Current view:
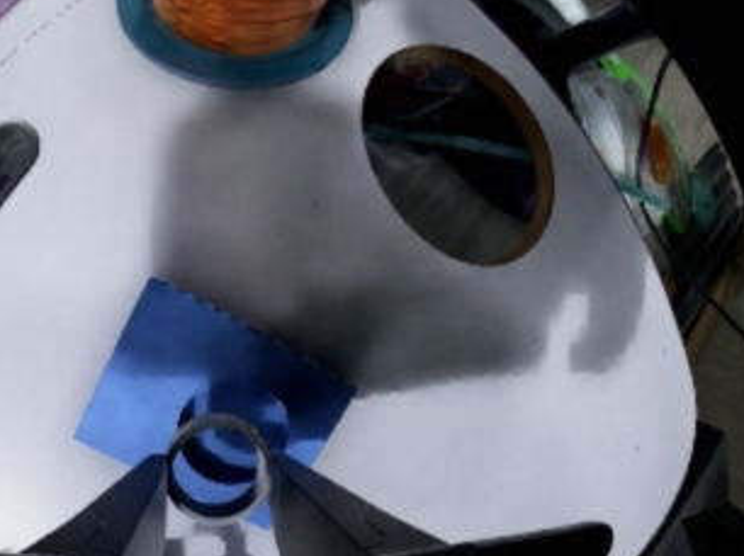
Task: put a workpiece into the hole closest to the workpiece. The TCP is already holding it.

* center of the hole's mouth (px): x=233, y=433
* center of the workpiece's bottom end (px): x=216, y=463
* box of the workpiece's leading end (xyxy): [164, 412, 266, 510]
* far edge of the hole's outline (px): x=242, y=483
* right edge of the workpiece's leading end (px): x=266, y=452
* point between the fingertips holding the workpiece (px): x=209, y=473
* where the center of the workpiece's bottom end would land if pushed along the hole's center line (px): x=214, y=452
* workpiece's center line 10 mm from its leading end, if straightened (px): x=217, y=478
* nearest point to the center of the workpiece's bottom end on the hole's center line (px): x=236, y=443
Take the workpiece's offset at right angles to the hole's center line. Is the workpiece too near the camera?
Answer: No
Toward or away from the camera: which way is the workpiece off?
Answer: Away from the camera
